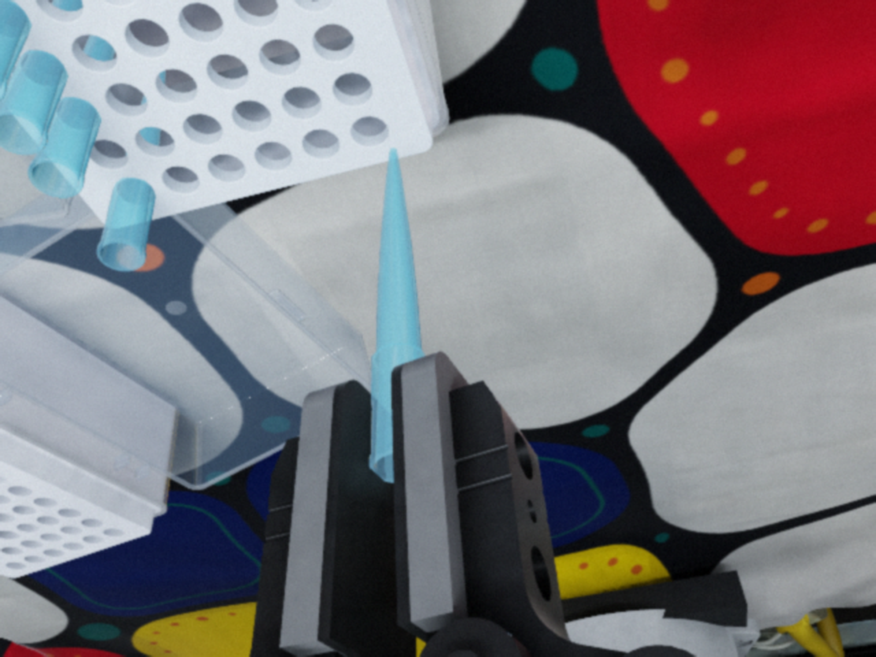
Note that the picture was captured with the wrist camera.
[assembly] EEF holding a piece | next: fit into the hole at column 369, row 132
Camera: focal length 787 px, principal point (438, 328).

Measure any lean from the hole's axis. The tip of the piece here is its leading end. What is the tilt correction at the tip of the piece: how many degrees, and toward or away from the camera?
2° toward the camera
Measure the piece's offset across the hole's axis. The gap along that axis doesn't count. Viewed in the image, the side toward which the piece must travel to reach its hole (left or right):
Left
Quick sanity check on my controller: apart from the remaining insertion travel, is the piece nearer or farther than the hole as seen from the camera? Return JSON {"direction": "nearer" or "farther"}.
{"direction": "nearer"}
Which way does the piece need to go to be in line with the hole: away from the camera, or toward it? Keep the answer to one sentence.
It needs to go away from the camera.
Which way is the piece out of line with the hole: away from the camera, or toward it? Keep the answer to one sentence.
It is out of line toward the camera.
